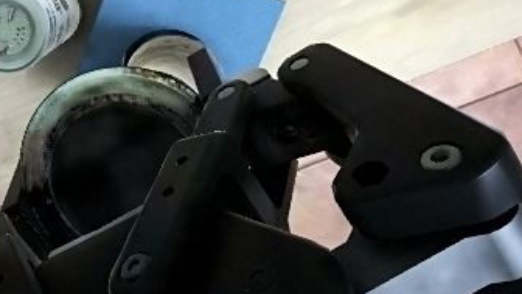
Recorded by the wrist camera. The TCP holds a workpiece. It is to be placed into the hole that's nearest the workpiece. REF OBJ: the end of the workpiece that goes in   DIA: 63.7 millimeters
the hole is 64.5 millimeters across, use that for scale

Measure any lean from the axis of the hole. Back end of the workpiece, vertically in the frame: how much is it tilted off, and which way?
4°, up
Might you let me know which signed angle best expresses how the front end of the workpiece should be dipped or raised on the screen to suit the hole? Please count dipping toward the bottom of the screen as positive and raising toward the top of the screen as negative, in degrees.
-4°
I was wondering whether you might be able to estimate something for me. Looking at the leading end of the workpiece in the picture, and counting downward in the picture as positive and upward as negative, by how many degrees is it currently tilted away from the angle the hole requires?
+4°
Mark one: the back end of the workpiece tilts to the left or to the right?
left
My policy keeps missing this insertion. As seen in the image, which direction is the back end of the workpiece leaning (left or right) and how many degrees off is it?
Left, 4 degrees
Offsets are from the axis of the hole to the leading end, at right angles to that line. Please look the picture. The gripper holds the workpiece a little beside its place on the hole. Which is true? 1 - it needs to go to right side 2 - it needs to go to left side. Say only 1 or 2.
2
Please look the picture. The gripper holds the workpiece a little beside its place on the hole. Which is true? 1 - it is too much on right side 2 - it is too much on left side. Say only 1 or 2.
1
